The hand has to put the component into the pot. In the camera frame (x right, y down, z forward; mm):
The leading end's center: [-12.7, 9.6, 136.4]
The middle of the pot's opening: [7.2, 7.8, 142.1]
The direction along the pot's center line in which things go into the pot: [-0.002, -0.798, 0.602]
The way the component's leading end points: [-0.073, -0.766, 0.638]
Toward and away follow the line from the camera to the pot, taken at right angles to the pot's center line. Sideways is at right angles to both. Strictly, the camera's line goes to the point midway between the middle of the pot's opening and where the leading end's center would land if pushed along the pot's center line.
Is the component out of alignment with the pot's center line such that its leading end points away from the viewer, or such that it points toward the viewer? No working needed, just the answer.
Away
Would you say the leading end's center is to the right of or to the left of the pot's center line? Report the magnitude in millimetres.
20 mm left
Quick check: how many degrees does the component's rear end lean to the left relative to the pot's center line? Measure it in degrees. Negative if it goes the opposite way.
-4
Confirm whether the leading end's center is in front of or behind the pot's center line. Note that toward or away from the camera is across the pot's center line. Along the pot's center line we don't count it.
In front
